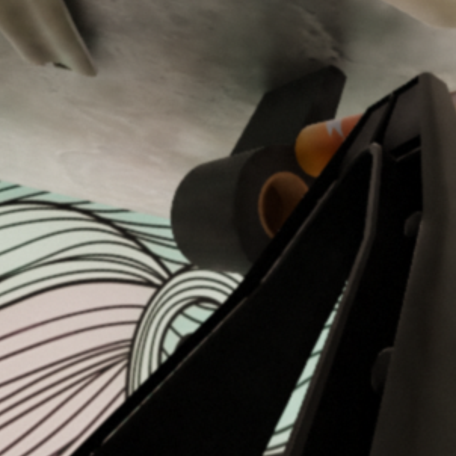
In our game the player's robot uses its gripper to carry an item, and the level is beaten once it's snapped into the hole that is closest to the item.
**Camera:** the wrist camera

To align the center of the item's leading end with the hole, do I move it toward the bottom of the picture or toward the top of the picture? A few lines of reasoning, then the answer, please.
Leading end at (314, 150), hole at (286, 207)
Gap along the axis ≈ 1.0 mm
Pushed straight in, it lands at (312, 151)
Its miss has a component of 51.1 px toward the top of the picture
Scale that way ≈ 5.4 px/mm
Offset = 51.1 / 5.4 = 9.5 mm
Final answer: down

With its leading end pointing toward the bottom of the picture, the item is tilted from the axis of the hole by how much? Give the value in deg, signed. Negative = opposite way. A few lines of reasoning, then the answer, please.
Leading end at (314, 150)
10 mm back along its center line: (340, 146)
If it were straight, that would be at (344, 144)
The difference has a component of 2.3 px toward the bottom of the picture
At about 5.54 px/mm, that's 2.3 / 5.54 = 0.4 mm
Its rear end leans asin(0.4 / 10) = 2° that way, so its leading end points toward the top of the picture
Final answer: -2

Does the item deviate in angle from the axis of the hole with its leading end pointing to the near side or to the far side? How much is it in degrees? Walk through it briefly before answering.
If it were straight, the item would be seen about 37° from end-on
It's seen about 31° from end-on
Its rear end leans 37 - 31 = 6° to the near side, so its leading end points to the far side
Final answer: far side, 6°

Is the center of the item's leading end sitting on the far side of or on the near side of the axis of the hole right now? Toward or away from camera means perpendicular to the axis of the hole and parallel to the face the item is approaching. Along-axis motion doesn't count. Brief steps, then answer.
Leading end at (314, 150), hole at (286, 207)
Gap along the axis ≈ 1.0 mm
Pushed straight in, it lands at (312, 151)
Its miss has a component of 34.1 px to the far side
Scale that way ≈ 4.03 px/mm
Offset = 34.1 / 4.03 = 8.5 mm
Final answer: far side
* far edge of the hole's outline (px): (310, 202)
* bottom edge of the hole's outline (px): (291, 240)
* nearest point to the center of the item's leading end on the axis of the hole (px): (289, 207)
